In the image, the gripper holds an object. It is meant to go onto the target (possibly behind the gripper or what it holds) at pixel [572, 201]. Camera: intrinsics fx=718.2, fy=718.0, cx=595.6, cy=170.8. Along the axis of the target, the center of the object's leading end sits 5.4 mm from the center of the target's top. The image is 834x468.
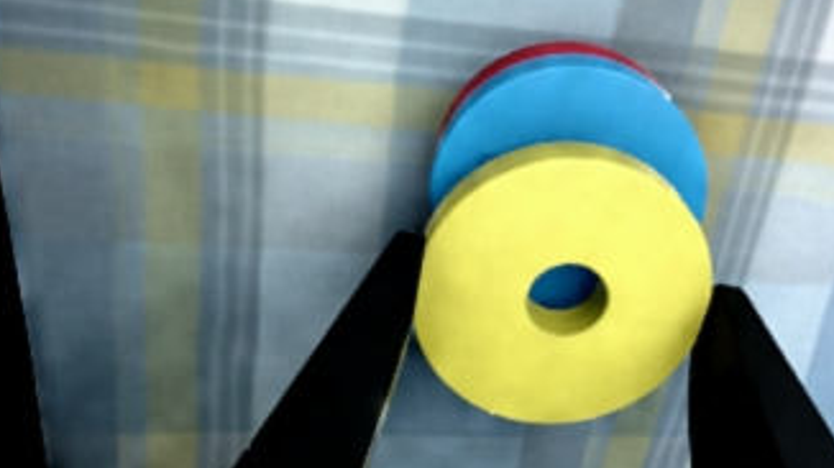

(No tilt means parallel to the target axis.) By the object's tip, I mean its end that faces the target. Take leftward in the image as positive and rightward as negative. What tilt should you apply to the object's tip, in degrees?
-2.1°
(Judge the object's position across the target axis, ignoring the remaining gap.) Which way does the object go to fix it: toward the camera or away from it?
Toward the camera, 9.3 mm.
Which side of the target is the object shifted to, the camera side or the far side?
The far side, 9.3 mm.
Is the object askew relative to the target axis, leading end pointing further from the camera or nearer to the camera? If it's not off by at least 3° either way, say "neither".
neither
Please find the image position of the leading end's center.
(560,275)
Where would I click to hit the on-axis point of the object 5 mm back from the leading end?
(565,291)
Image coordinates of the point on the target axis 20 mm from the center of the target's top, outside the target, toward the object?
(588,266)
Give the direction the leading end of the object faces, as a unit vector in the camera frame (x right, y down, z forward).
[-0.17, -0.35, 0.92]
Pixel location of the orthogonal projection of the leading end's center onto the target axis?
(575,217)
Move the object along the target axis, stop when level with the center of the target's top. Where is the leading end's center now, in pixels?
(557,258)
